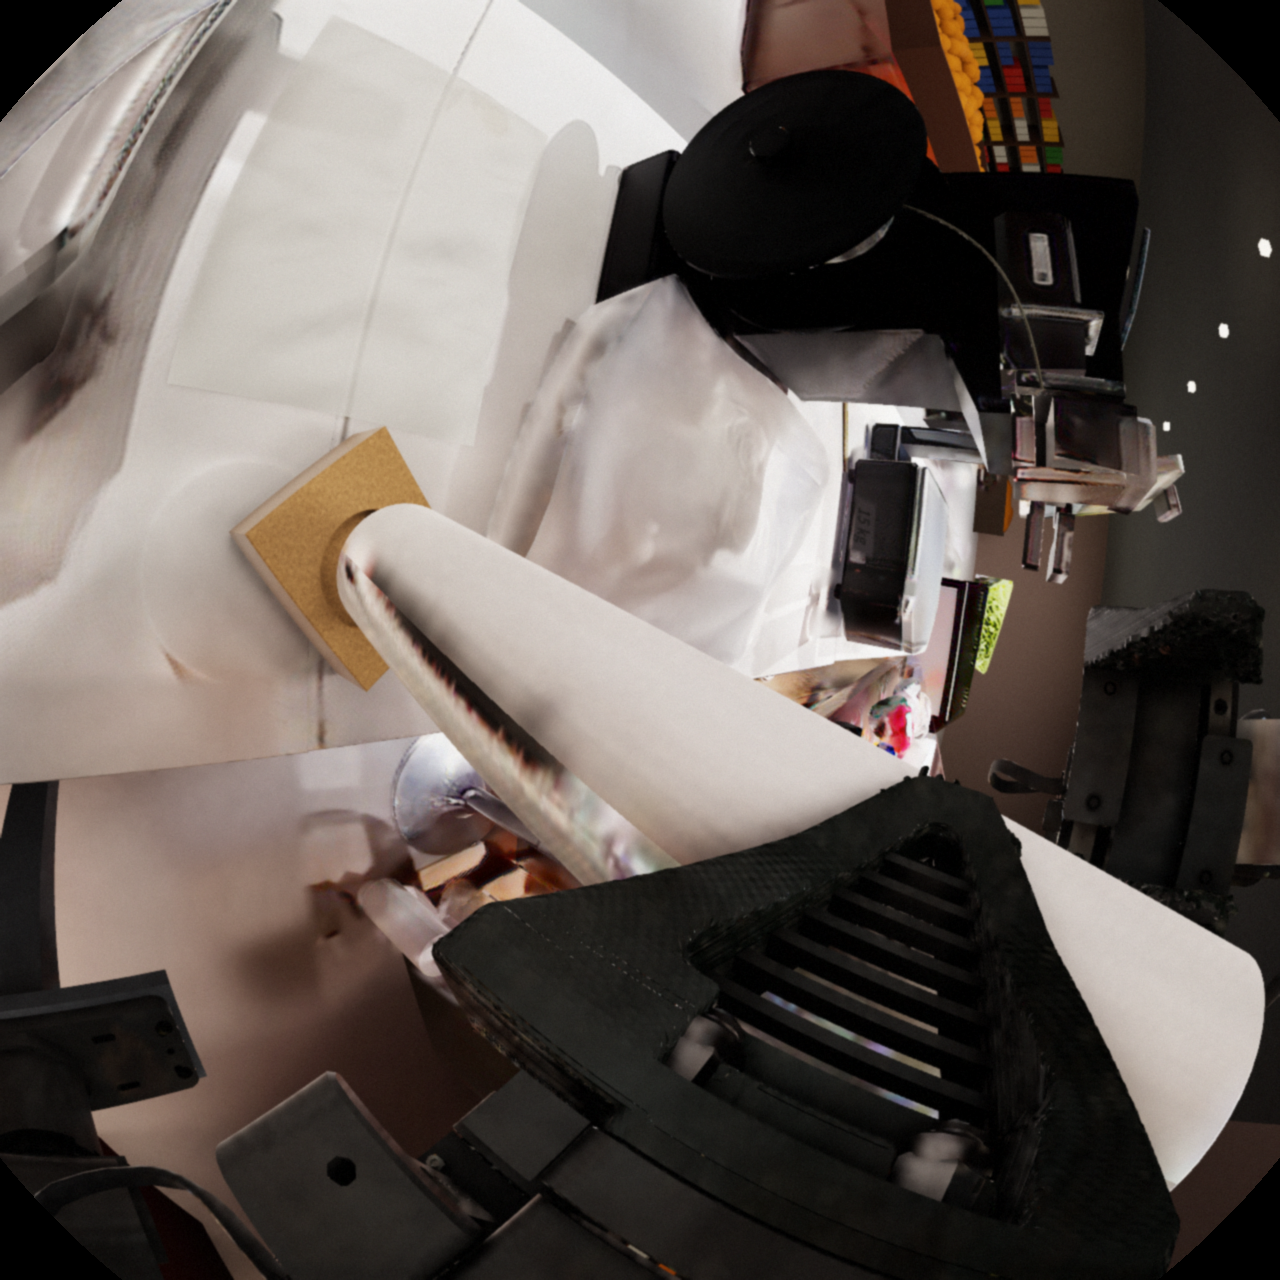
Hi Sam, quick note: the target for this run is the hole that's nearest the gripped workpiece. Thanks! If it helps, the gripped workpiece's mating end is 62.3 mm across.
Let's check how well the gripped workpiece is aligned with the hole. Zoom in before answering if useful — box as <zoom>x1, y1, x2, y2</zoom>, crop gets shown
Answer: <zoom>140, 240, 890, 990</zoom>
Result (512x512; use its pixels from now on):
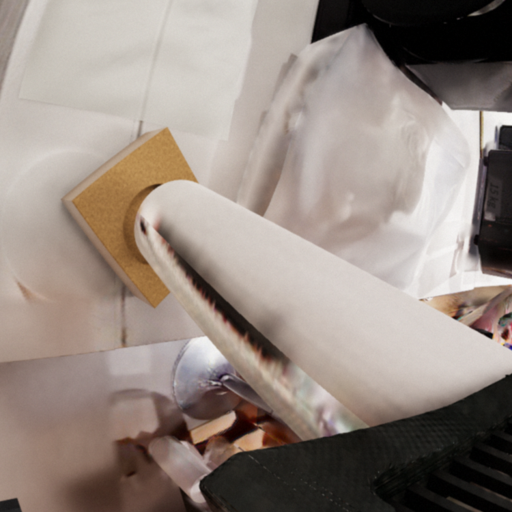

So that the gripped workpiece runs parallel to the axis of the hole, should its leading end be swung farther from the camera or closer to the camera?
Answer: Closer

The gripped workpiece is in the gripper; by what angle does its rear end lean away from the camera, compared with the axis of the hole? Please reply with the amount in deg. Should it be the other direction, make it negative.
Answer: -5

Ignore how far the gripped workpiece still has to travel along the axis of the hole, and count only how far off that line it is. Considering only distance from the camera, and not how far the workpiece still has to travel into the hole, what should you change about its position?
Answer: Move it farther from the camera

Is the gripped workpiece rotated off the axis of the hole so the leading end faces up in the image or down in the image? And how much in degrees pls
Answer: Up, 12°

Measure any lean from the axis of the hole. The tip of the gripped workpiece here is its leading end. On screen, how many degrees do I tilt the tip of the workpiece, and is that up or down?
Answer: 12°, down

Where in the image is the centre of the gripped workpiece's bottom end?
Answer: (177, 224)

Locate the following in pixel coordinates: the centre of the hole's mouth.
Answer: (161, 226)

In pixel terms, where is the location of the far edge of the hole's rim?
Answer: (195, 233)

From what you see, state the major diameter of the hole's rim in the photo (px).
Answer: 85 px

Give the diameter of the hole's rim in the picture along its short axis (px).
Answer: 73 px

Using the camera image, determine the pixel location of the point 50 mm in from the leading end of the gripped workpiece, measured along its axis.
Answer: (206, 249)

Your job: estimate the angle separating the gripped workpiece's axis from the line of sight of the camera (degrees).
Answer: 26°

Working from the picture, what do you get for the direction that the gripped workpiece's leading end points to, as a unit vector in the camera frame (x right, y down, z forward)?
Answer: [-0.67, -0.38, 0.64]

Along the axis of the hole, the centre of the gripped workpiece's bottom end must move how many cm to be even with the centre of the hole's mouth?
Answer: 3.76 cm

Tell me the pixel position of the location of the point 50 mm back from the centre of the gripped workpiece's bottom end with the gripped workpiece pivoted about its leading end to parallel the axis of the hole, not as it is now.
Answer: (217, 232)

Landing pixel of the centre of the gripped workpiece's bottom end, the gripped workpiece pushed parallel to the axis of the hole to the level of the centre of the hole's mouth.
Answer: (154, 220)

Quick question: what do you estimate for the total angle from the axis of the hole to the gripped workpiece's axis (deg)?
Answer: 13°
